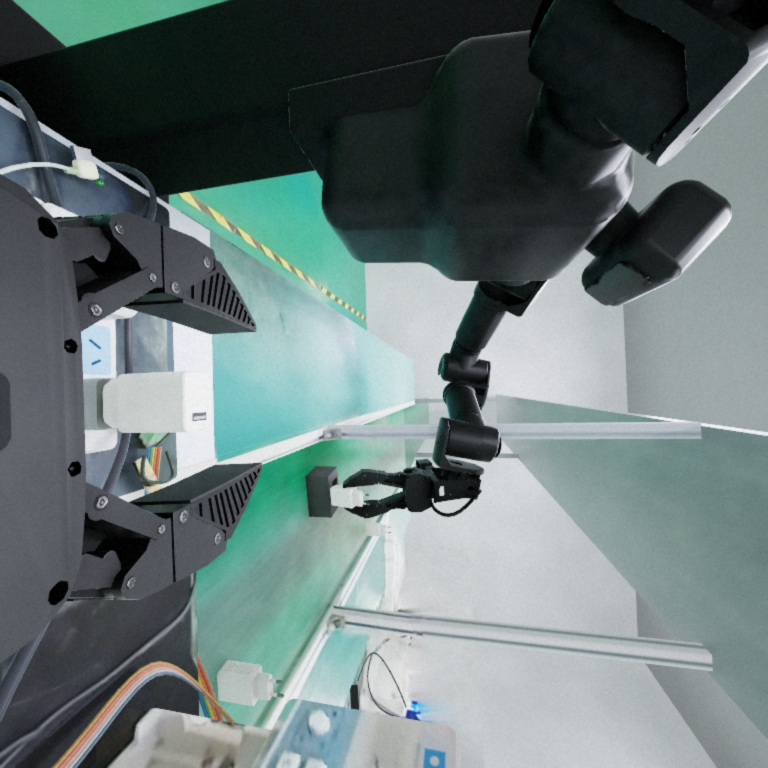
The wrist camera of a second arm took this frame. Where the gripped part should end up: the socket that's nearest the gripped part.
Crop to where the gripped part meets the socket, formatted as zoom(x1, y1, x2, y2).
zoom(290, 460, 390, 560)
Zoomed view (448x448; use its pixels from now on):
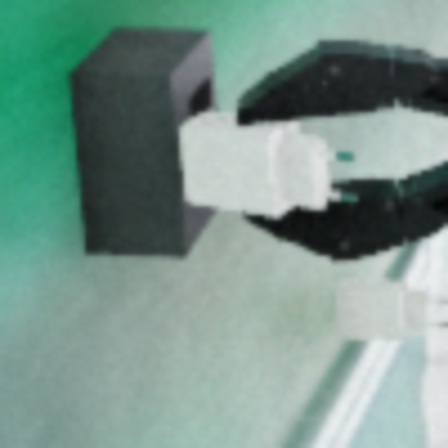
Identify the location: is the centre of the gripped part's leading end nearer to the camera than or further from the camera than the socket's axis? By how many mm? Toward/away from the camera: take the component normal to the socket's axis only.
Unclear from this view: somewhere between 44 mm nearer and 17 mm nearer. I'd look again from closer, or from another side.
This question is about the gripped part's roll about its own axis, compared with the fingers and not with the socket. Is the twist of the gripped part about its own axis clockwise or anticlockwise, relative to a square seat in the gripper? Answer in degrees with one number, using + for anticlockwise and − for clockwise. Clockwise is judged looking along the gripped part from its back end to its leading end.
2
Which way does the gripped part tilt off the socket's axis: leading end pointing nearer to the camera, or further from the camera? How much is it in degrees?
Further, 16°
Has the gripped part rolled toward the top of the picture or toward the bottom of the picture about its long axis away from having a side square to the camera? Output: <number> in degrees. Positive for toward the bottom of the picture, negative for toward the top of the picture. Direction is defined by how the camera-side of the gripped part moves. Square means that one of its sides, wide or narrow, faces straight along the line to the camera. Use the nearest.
25
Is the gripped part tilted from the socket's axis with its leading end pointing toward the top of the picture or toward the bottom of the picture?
Up
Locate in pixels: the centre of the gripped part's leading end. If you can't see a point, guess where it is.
[196, 156]
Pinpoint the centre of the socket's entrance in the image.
[203, 128]
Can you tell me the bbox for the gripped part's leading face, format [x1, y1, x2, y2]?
[177, 107, 215, 206]
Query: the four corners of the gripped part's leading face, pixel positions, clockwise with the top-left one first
[177, 125], [209, 107], [215, 185], [184, 206]
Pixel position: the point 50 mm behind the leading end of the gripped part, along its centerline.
[283, 168]
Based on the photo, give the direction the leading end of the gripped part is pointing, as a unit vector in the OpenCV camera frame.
[-0.88, 0.04, 0.48]
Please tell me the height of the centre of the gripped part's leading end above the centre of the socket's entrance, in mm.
8 mm
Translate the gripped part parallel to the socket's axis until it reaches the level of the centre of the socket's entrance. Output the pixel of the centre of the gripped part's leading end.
[180, 155]
